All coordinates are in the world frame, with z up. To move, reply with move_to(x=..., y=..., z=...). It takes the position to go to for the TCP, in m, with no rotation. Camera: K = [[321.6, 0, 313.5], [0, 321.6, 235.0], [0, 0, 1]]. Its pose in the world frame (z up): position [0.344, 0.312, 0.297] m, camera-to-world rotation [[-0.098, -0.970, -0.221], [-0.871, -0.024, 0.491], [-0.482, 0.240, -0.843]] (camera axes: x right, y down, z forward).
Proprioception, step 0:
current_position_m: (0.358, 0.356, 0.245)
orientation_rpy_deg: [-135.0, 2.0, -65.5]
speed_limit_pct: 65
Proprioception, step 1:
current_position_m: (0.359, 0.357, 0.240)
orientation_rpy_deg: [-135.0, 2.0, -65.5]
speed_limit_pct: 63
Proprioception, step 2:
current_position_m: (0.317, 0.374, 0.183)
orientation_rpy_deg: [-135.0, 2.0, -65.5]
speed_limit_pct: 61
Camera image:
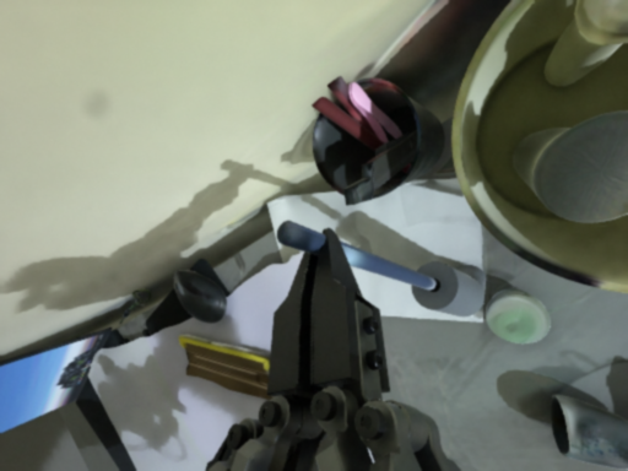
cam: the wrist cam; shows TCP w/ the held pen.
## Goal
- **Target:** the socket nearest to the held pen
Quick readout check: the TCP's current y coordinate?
0.374

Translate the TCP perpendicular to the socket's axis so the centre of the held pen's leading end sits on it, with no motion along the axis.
move_to(x=0.317, y=0.374, z=0.183)
